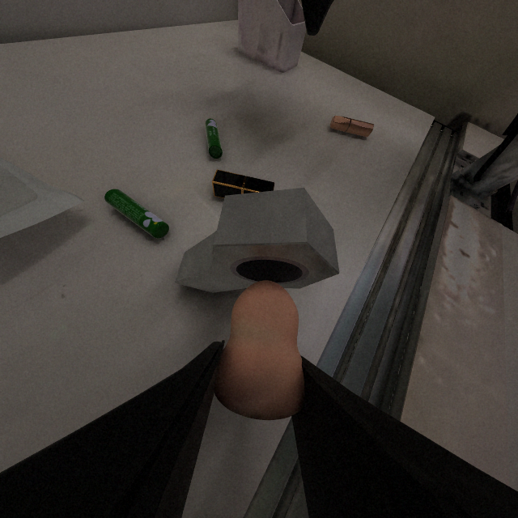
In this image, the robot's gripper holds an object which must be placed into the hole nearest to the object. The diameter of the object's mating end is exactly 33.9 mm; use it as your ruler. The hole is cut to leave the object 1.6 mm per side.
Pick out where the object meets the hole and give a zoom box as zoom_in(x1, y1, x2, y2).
zoom_in(130, 210, 380, 460)
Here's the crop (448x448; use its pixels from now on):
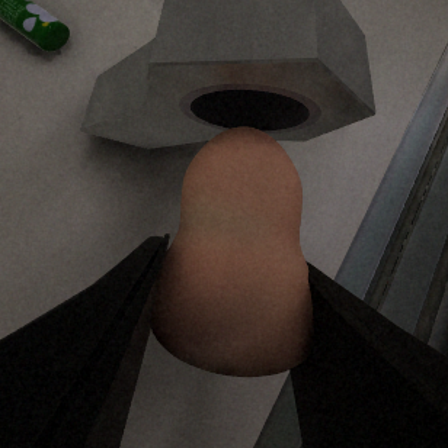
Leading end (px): (246, 127)
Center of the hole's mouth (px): (248, 114)
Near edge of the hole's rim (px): (250, 89)
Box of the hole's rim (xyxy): [190, 89, 308, 131]
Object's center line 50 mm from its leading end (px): (232, 324)
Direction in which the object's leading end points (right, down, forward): [0.09, -0.90, 0.42]
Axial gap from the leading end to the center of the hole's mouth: 3.8 mm
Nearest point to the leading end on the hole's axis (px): (248, 125)
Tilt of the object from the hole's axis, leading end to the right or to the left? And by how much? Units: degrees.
0°
